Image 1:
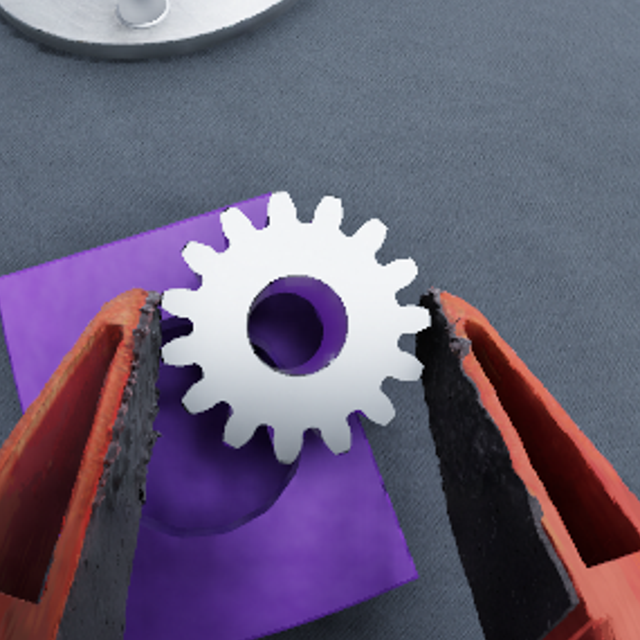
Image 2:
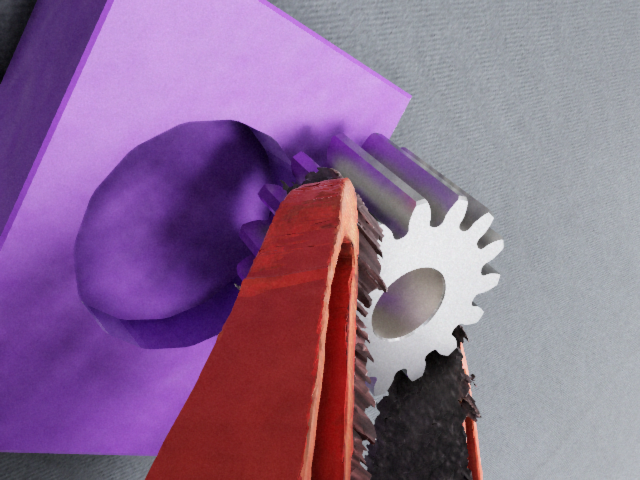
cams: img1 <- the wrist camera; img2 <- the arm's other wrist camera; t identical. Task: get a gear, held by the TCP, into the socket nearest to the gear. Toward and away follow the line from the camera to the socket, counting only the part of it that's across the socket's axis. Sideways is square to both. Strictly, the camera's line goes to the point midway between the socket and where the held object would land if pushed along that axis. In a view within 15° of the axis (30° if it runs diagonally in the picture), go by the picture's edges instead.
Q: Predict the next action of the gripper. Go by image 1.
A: Swing the gear's back end 8° toward the top of the picture, pivoting on its leading end. Move the gear 18.7 mm to the left and 18.7 mm toward the bottom of the picture. Then guide it straight in.
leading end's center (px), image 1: (284, 330)
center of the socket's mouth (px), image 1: (189, 426)
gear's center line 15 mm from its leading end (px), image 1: (291, 327)
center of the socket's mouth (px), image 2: (199, 240)
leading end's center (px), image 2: (333, 229)
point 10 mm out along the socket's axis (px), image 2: (226, 265)
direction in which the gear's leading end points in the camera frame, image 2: [-0.49, -0.52, 0.70]
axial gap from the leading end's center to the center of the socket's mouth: 5.9 mm
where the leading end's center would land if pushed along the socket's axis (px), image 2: (316, 217)
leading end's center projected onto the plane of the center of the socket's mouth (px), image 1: (282, 335)
